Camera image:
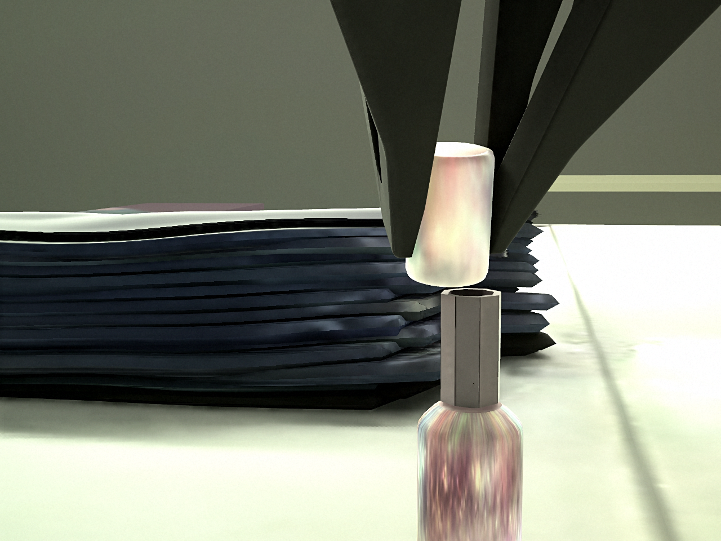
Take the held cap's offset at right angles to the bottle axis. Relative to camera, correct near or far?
Far
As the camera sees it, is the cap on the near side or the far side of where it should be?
the near side
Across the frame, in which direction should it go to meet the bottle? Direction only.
right
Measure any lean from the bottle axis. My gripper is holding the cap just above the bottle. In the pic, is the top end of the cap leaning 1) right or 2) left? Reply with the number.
1
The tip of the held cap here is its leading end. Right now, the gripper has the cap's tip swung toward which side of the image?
Left
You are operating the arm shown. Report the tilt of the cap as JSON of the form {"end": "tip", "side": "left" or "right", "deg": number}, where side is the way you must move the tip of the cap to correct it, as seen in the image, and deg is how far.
{"end": "tip", "side": "right", "deg": 2}
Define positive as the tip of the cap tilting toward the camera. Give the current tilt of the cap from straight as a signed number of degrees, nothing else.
-12
